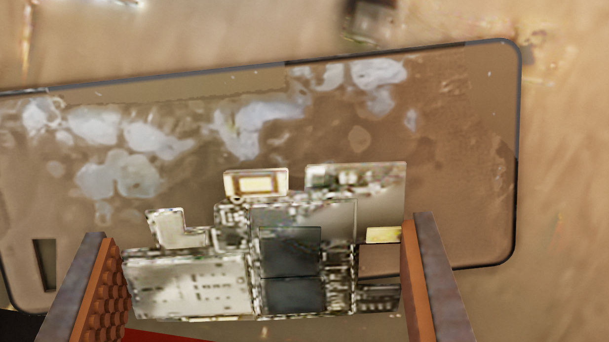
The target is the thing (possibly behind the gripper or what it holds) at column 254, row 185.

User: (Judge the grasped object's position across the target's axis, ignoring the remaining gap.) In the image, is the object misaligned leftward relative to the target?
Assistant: No

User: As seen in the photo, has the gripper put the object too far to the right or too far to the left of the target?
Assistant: It has put it too far to the right.

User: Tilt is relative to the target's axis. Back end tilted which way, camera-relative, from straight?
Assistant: Away from the camera.

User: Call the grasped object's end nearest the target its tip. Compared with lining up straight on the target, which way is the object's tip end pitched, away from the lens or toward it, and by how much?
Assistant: Toward the lens, 18°
